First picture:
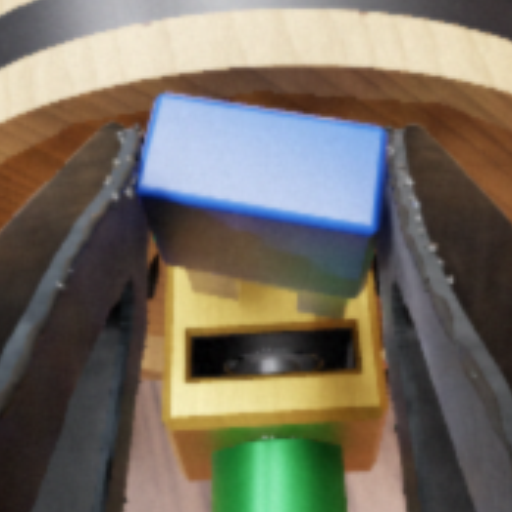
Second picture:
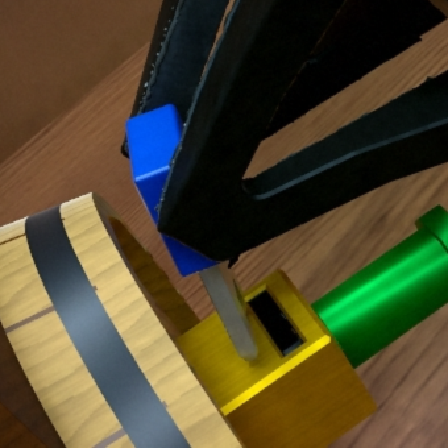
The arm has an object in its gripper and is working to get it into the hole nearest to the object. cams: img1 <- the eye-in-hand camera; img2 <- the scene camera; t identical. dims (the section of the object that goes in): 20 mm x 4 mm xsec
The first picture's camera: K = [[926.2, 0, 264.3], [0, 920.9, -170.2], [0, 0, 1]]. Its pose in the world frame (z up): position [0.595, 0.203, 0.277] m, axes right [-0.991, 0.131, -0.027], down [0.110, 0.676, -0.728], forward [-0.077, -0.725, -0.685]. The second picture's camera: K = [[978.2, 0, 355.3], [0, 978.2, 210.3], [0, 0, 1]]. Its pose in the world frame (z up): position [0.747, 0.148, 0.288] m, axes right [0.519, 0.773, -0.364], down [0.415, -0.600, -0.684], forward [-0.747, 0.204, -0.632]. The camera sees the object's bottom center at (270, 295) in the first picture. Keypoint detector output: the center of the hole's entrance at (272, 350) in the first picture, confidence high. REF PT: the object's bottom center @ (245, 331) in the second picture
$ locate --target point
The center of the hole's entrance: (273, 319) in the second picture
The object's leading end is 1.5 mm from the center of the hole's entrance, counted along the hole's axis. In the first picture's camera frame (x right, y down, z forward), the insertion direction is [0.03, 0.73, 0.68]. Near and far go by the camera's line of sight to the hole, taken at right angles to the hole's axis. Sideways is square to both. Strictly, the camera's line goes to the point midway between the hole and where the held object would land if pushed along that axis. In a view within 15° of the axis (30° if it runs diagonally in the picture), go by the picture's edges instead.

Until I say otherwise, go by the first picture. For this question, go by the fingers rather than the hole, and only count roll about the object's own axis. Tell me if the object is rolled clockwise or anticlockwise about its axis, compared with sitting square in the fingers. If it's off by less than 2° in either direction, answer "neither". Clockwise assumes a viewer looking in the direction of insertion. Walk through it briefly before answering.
Across its bottom, its midline runs from (199, 282) to (342, 308)
Square in the fingers, that would run from (198, 294) to (342, 295)
So it's rolled about 9° clockwise
=> Clockwise
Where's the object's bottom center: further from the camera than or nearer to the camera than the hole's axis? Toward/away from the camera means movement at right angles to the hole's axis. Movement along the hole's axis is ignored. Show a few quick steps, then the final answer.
The first picture: bottom at (270, 295), hole at (272, 350)
The second picture: bottom at (245, 331), hole at (273, 319)
Let g be the gap along the axis, d the offset away from the first picture's camera, and s the offset to the right in the first picture
s ≈ 0.2 mm
In the first picture it looks 6.4 mm out along the axis: 0.3 g + 0.95 d = 6.4
In the second picture it looks 1.1 mm out along the axis: 0.74 g - 0.02 d + 0.67 s = 1.1
Solving: g = 1.5 mm, d = 6.3 mm
=> Further
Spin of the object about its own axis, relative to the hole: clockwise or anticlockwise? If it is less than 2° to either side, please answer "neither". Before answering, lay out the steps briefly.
Across its bottom, its midline runs from (199, 282) to (342, 308)
Matched to the hole, that would run from (198, 298) to (342, 291)
So it's rolled about 12° clockwise
=> Clockwise
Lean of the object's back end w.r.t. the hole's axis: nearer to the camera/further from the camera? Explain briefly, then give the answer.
If it were straight, the object would be seen about 20° from end-on
It's seen about 13° from end-on
Its back end leans 20 - 13 = 7° nearer to the camera, so its bottom points further from the camera
=> Nearer
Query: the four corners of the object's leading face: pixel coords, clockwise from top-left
(202, 270), (343, 295), (340, 320), (197, 294)
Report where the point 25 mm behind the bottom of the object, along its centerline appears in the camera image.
(267, 240)
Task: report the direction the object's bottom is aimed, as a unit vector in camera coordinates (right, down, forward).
[0.02, 0.63, 0.77]
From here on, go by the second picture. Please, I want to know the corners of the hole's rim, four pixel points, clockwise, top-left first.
(244, 299), (264, 285), (304, 340), (282, 356)
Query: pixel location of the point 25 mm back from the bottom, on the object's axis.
(204, 244)
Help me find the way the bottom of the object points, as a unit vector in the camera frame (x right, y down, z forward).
[0.25, 0.75, 0.61]
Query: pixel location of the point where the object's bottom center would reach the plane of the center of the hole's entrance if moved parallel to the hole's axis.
(248, 336)
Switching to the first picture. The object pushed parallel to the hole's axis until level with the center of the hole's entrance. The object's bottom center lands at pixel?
(270, 299)
